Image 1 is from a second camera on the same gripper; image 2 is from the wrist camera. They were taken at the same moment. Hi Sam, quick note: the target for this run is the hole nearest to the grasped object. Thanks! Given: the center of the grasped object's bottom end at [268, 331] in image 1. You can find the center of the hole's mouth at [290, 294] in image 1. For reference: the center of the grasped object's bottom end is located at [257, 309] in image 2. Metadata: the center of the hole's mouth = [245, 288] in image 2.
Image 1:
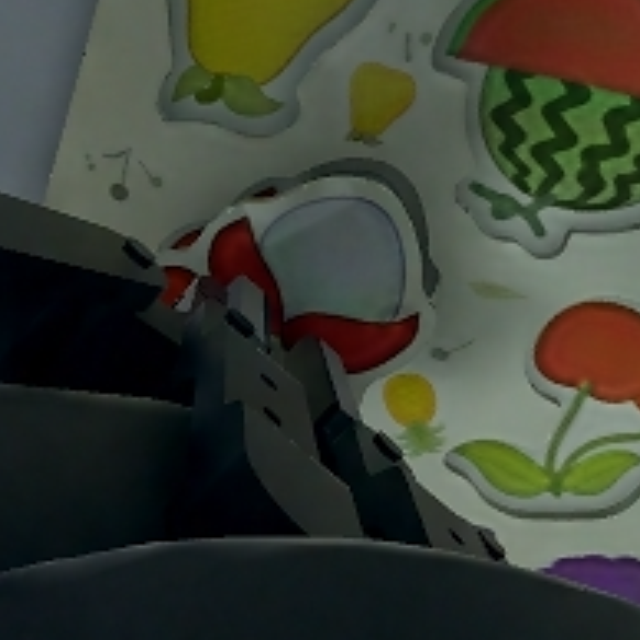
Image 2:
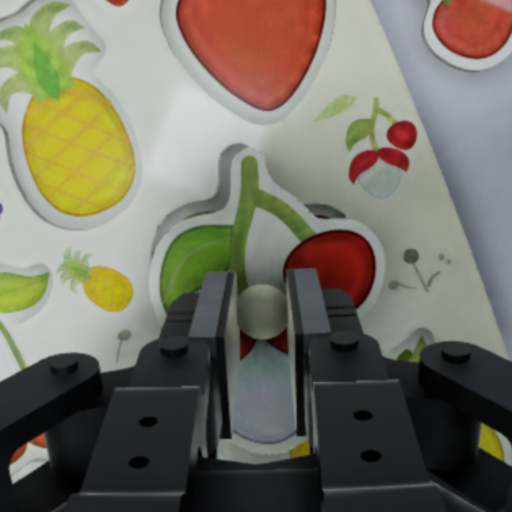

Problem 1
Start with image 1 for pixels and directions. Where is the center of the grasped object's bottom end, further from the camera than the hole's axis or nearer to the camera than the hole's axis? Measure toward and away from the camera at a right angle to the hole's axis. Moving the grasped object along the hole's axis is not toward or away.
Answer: Nearer
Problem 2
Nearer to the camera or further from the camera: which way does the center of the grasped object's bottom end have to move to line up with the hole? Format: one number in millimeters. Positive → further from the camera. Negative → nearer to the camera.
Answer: 3
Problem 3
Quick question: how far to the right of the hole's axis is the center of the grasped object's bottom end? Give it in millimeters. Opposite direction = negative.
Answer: -3
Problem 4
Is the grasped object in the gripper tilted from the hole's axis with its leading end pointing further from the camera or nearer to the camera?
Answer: Further
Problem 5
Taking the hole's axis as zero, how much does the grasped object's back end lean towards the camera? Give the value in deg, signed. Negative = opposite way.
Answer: 6
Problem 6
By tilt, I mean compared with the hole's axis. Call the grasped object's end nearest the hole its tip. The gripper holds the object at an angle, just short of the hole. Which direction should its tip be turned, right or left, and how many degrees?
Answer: Right, 3 degrees
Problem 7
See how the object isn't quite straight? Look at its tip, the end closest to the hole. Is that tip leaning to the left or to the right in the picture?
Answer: Left
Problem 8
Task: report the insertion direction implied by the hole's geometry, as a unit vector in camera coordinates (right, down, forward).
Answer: [0.19, -0.34, 0.92]
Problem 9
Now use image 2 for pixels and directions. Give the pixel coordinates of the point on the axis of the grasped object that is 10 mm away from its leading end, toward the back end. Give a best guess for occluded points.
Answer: [256, 322]
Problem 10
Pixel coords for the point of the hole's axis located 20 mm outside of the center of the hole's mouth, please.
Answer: [242, 301]
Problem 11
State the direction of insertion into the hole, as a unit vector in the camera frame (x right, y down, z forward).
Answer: [-0.01, -0.11, 0.99]
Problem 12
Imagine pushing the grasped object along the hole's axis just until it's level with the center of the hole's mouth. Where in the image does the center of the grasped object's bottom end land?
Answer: [259, 290]
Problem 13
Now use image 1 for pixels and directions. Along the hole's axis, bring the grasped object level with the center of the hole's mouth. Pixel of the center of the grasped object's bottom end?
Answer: [280, 282]
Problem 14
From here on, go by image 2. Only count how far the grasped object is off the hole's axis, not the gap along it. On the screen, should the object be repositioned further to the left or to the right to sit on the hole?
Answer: It should be repositioned further to the left.
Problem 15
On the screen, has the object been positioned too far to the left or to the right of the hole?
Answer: It has been positioned too far to the right.
